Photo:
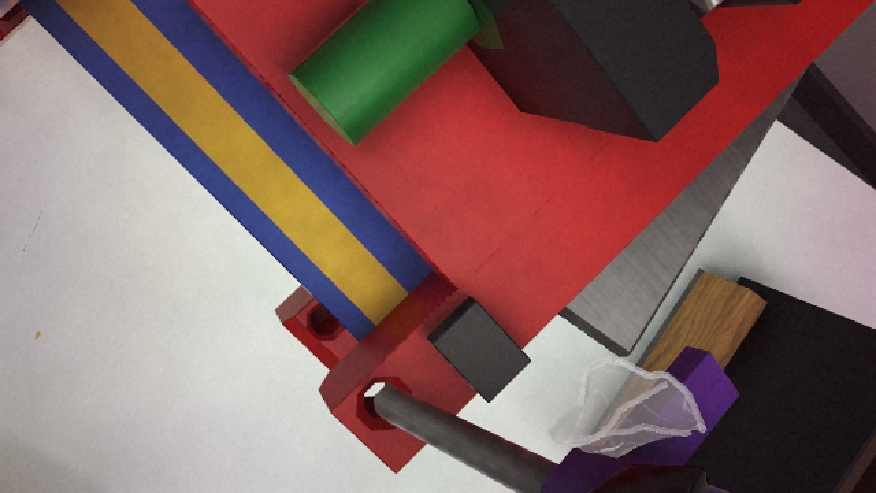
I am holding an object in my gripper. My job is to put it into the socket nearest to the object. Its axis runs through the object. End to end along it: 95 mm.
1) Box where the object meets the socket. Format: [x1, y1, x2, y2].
[320, 333, 480, 493]
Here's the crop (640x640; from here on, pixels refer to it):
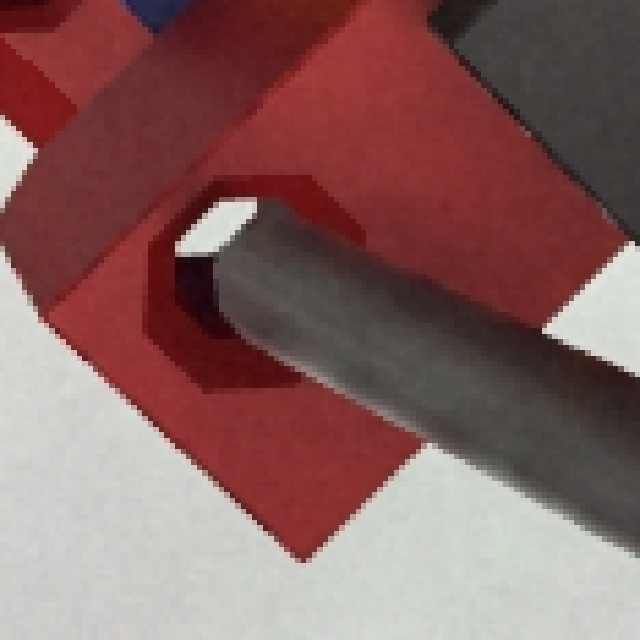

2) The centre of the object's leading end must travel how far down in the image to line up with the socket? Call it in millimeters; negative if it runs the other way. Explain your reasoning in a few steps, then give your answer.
Leading end at x=234, y=259, socket at x=255, y=283
Gap along the axis ≈ 1.8 mm
Pushed straight in, it lands at x=225, y=246
Its miss has a component of 40.1 px up in the image
Scale that way ≈ 18.76 px/mm
Offset = 40.1 / 18.76 = 2.1 mm
So: 2.1

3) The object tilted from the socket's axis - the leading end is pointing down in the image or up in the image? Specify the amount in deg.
7 degrees down

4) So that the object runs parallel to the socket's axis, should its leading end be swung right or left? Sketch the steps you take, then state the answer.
Leading end at x=234, y=259
30 mm back along its center line: x=520, y=405
If it were straight, that would be at x=409, y=509
The difference has a component of 117.0 px right
At about 22.59 px/mm, that's 117.0 / 22.59 = 5.2 mm
Its tail end leans asin(5.2 / 30) = 10° that way, so its leading end points left
So: Right

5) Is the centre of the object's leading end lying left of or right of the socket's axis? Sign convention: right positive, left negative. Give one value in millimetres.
-1.6

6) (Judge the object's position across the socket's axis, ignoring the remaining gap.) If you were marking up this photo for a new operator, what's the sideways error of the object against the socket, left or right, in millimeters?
Left, 1.6 mm

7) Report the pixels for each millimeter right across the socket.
19.4

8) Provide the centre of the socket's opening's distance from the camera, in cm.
19.7 cm

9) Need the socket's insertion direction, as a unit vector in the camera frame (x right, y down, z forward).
[-0.30, -0.21, 0.93]

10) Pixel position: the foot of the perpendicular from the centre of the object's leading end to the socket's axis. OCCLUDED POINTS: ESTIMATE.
x=265, y=296
